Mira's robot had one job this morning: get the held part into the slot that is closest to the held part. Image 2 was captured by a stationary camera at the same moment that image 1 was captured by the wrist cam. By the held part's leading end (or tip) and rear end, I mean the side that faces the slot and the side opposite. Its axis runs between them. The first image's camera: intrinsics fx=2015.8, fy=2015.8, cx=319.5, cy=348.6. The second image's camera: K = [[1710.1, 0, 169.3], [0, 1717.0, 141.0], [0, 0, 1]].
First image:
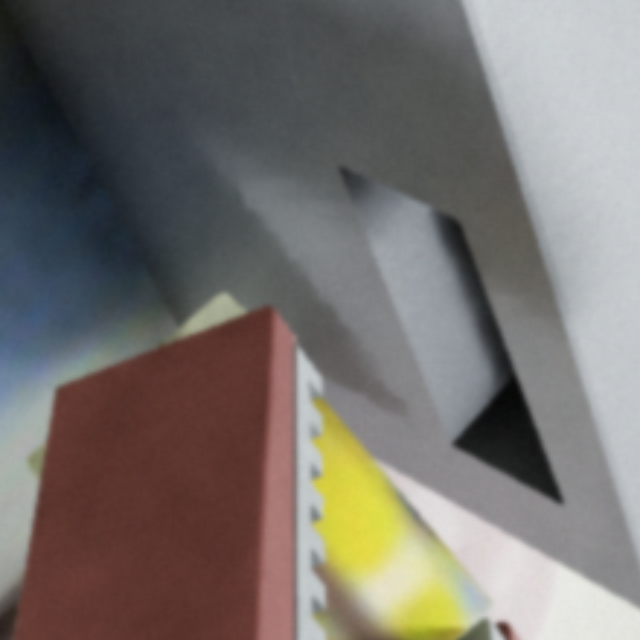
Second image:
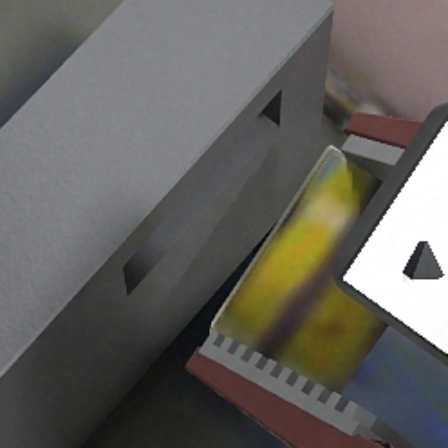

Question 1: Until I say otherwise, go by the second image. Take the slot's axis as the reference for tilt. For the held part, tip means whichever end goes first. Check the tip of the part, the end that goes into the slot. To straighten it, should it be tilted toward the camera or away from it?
Away from it
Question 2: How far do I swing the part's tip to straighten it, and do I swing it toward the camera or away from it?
16.3°, away from the camera
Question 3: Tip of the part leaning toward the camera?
Yes
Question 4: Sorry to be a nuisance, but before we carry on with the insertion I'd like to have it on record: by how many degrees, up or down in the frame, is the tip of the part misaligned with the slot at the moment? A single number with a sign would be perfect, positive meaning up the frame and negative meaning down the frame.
-4.1°
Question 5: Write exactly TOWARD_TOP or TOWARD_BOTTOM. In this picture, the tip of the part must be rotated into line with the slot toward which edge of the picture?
TOWARD_TOP
